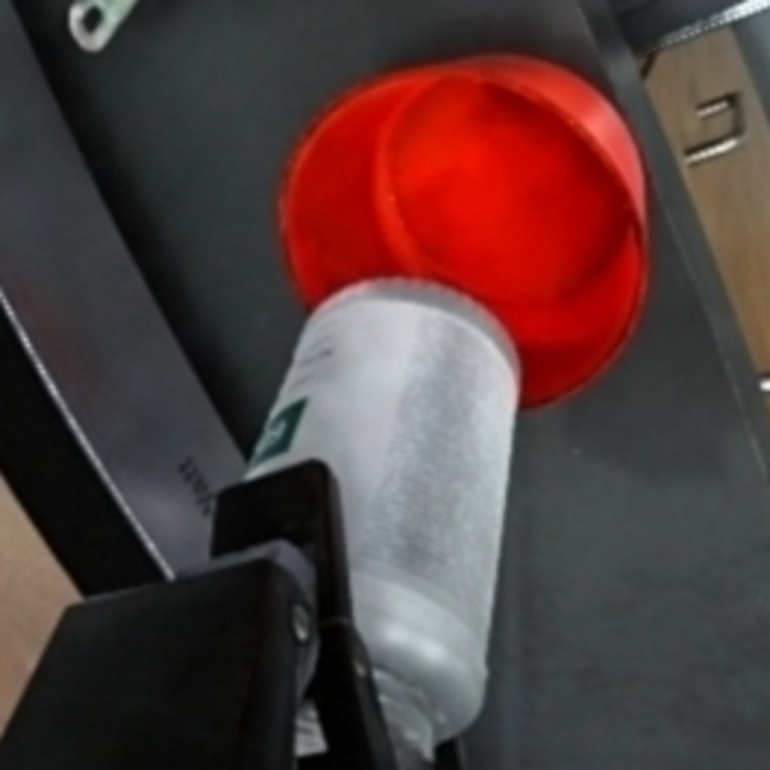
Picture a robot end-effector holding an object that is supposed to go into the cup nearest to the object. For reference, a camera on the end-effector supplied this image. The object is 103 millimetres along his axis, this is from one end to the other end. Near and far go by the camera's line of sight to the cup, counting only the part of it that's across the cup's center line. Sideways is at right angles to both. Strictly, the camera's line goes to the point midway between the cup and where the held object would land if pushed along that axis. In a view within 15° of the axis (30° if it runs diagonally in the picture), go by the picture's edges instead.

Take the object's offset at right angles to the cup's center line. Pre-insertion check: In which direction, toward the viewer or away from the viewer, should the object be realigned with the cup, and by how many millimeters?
Toward the viewer, 22 mm

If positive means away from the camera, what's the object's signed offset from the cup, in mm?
+22 mm

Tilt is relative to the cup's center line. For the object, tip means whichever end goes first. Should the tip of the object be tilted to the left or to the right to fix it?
The tip should be tilted to the right.

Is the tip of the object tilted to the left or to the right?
The tip is tilted to the left.
